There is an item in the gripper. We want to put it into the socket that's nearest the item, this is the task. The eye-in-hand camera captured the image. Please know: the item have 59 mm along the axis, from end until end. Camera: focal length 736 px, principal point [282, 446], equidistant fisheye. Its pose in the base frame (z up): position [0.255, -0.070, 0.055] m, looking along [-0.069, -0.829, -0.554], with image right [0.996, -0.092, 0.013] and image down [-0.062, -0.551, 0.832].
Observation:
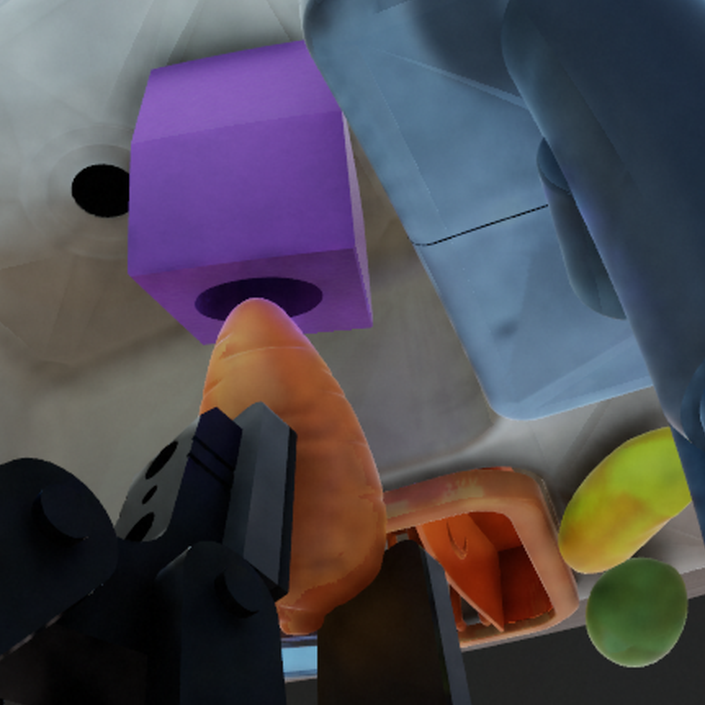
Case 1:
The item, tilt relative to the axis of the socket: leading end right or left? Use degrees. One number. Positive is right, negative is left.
-6

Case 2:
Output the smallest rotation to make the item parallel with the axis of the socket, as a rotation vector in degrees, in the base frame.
[7, -6, -3]

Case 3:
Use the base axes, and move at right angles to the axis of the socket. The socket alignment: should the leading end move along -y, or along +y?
-y

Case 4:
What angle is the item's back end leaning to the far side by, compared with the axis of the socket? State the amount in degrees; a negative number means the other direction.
-7

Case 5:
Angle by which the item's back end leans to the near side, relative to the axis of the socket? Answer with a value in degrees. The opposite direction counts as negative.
7

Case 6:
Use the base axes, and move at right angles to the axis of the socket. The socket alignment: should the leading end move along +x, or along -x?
-x

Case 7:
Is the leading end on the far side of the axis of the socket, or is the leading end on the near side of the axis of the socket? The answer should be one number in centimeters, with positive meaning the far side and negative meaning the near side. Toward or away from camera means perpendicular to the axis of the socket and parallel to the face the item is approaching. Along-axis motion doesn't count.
-1.76

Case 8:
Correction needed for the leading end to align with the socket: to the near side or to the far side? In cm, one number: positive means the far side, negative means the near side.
1.76

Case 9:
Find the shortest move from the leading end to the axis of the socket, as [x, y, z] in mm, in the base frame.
[-1.0, -15.9, -7.5]

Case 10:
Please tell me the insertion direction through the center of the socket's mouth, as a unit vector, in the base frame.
[0.00, 0.43, -0.90]

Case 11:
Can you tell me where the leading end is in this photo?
[255, 302]

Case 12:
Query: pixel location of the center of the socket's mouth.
[259, 301]

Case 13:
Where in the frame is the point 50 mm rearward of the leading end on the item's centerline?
[299, 578]

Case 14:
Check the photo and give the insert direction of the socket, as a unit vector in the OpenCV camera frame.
[-0.05, -0.99, 0.15]

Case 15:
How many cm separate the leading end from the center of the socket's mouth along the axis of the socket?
0.64 cm

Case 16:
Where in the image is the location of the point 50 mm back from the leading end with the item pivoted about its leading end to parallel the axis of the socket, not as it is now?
[269, 583]

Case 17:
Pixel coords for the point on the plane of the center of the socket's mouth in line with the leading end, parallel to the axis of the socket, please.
[254, 269]

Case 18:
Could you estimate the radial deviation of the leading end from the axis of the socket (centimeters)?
1.76 cm
